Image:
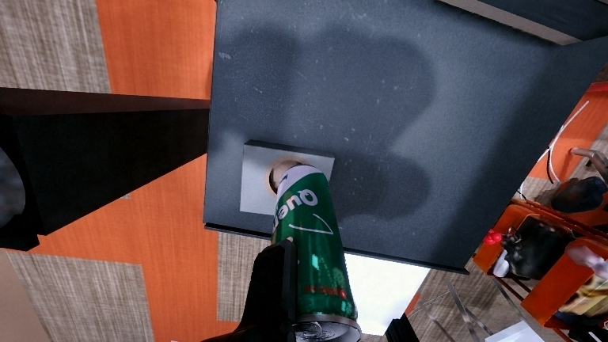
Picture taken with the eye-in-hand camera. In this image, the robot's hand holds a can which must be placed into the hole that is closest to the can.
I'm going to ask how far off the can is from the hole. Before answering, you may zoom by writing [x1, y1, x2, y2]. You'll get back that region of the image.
[130, 40, 430, 340]
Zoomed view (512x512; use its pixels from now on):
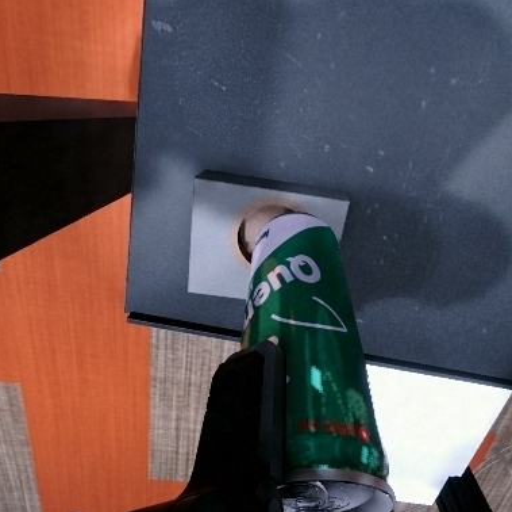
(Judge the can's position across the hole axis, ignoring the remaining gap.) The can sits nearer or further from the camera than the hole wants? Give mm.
Nearer, 16.0 mm.
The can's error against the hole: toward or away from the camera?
Toward
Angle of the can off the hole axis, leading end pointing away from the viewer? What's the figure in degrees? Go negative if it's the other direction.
-14
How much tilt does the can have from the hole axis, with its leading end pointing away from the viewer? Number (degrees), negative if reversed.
-14
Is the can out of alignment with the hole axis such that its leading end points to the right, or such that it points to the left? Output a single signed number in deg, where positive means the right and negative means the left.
-2
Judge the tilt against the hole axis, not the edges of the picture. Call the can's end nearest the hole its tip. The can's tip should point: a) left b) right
b
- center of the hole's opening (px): [273, 239]
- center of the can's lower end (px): [295, 241]
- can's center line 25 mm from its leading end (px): [296, 267]
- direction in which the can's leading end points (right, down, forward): [-0.03, -0.55, 0.83]
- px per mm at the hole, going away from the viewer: 1.2
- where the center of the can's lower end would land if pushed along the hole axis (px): [294, 221]
